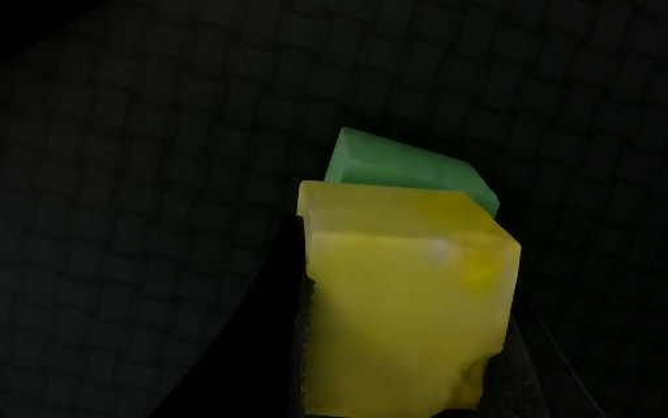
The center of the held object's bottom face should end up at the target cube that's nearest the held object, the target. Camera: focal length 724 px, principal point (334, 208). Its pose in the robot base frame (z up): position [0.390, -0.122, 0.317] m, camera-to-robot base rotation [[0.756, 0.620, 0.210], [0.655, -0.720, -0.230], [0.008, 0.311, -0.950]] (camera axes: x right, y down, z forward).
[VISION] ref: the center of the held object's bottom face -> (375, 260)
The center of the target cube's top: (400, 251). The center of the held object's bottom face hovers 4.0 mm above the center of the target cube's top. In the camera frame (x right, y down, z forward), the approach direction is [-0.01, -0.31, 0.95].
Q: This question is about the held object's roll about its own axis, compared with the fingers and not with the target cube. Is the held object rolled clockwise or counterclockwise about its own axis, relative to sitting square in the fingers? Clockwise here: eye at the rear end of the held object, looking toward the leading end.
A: counterclockwise
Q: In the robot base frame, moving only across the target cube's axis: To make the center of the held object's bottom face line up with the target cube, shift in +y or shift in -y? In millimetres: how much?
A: +y, 4 mm
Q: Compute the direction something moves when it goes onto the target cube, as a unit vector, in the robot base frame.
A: [0.00, 0.00, -1.00]
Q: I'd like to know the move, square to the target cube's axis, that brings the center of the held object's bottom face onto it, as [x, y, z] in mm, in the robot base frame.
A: [3.9, 4.1, 0.0]
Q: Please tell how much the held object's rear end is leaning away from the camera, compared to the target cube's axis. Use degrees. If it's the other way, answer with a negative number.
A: -1
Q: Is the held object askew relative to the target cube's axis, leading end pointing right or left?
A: left
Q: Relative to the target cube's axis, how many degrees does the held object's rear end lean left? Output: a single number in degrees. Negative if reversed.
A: -5
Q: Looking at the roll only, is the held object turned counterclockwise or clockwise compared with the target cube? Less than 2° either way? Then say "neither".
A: counterclockwise
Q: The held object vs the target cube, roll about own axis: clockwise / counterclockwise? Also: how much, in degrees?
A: counterclockwise, 12°
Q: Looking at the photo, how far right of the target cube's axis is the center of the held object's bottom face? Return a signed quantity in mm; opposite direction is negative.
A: -6
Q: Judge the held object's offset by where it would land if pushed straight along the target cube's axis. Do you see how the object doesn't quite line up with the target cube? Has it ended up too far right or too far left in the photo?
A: It's ended up too far left.
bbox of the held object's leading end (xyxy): [286, 178, 467, 336]
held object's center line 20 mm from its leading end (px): (390, 297)
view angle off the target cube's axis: 22°
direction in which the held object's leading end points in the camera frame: [-0.08, -0.28, 0.96]
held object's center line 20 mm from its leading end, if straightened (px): (382, 301)
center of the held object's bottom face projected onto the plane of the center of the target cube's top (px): (374, 253)
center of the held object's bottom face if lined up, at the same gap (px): (402, 258)
